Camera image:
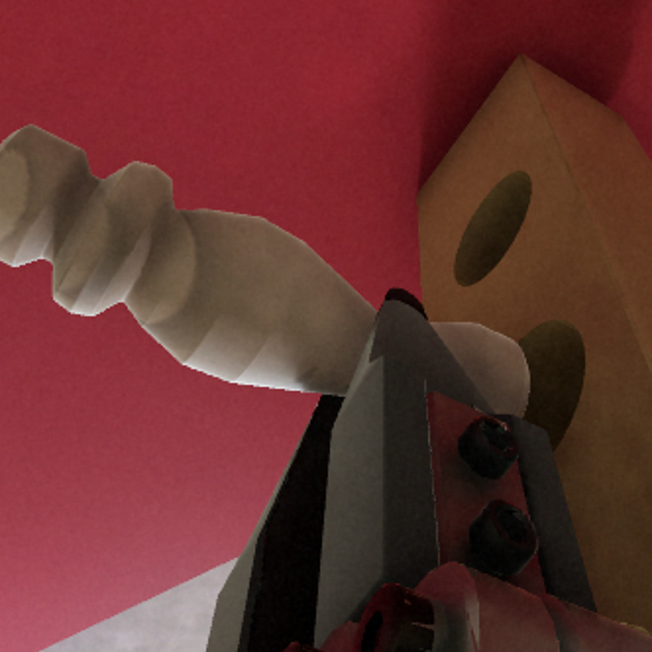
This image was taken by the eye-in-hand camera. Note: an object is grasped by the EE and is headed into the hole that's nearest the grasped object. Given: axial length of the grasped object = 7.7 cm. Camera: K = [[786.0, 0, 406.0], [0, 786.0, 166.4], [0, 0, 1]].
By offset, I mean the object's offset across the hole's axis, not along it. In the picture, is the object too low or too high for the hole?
It's too low in the picture.
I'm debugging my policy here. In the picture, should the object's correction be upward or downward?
Upward
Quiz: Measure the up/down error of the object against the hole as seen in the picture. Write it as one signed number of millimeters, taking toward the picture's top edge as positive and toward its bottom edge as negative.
-4.6 mm
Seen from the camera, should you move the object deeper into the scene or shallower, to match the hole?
Deeper
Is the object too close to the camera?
Yes.
